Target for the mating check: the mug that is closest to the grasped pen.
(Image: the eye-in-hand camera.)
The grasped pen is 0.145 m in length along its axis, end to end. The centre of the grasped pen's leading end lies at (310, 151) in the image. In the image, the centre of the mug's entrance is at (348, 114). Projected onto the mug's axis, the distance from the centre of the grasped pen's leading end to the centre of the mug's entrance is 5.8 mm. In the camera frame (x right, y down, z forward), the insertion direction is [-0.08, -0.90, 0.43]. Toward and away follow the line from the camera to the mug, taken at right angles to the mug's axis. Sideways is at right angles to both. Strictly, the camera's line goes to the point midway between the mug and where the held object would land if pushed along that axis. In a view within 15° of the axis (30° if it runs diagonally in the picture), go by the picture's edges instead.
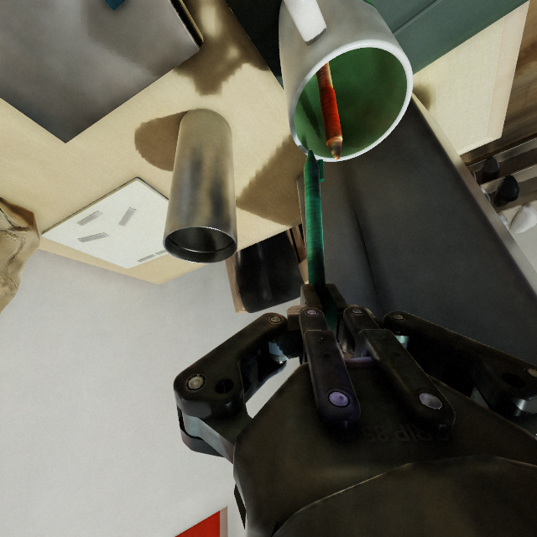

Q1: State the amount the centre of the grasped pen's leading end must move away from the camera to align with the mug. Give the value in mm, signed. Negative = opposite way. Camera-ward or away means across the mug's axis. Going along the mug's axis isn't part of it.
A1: -12.3

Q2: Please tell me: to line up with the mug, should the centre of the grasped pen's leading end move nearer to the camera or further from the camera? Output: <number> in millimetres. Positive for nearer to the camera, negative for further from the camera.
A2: 12.3

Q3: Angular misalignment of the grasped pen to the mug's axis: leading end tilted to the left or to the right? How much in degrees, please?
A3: Right, 8°

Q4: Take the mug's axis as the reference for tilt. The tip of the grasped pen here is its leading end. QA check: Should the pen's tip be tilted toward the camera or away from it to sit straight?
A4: The tip should be tilted 8° away from the camera.

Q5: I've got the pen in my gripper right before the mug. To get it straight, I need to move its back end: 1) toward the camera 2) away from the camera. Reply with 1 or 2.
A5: 1
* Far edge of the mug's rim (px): (355, 154)
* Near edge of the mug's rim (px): (338, 55)
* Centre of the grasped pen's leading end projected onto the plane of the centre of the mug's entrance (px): (309, 146)
